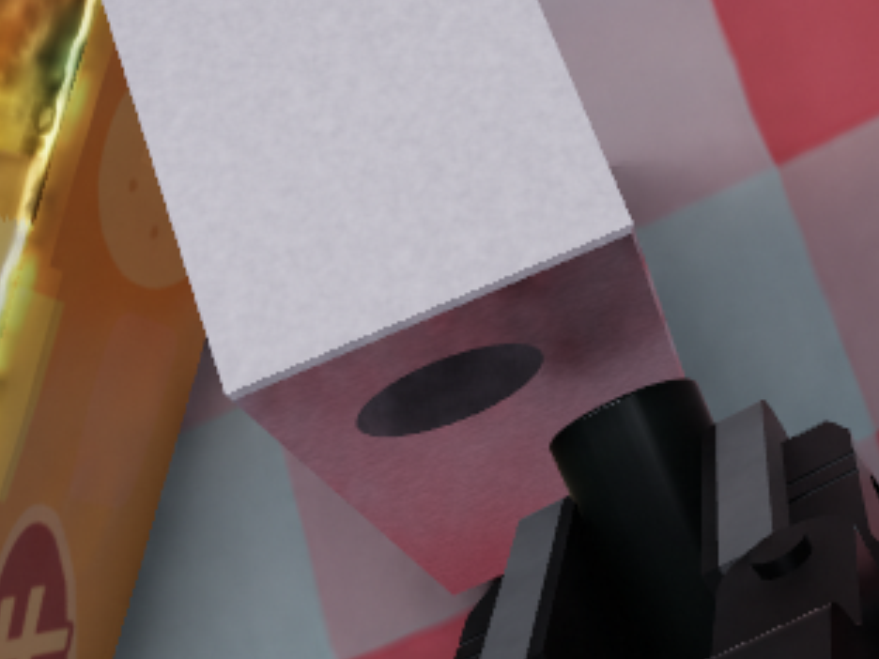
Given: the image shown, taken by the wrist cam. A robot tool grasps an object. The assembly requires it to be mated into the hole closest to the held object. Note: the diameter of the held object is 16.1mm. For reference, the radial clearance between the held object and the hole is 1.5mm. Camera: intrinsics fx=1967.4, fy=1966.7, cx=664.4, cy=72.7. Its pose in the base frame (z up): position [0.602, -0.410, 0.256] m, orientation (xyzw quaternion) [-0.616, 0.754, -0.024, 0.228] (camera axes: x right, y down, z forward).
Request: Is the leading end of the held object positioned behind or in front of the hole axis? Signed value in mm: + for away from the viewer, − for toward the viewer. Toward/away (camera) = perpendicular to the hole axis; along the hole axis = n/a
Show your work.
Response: Leading end at (622, 413), hole at (450, 391)
Gap along the axis ≈ 6.2 mm
Pushed straight in, it lands at (600, 357)
Its miss has a component of 24.7 px away from the viewer
Scale that way ≈ 3.24 px/mm
Offset = 24.7 / 3.24 = 7.6 mm
So: 7.6
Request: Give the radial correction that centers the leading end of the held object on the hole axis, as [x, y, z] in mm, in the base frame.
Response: [-3.1, 11.7, 11.6]
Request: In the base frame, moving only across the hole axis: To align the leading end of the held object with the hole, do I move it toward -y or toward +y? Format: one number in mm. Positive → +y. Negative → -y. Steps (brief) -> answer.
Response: Move to the right ≈ -14.9 mm, along [0.25, -0.93, -0.29]
Move away from the viewer ≈ -7.6 mm, along [-0.07, 0.28, -0.96]
y: -14.9 × -0.93 + -7.6 × 0.28 = 11.7 mm
So: 11.7
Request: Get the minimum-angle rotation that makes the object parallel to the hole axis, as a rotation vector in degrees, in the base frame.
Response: [-1, 4, 0]
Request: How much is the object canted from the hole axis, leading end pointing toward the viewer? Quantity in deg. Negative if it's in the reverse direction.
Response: 4
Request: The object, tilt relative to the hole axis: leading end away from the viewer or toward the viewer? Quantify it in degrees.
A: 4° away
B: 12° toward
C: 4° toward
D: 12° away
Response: C
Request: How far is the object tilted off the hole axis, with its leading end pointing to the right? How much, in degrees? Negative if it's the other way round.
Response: -1
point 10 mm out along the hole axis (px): (485, 485)
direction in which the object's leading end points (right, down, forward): [-0.40, -0.85, 0.35]
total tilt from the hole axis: 5°
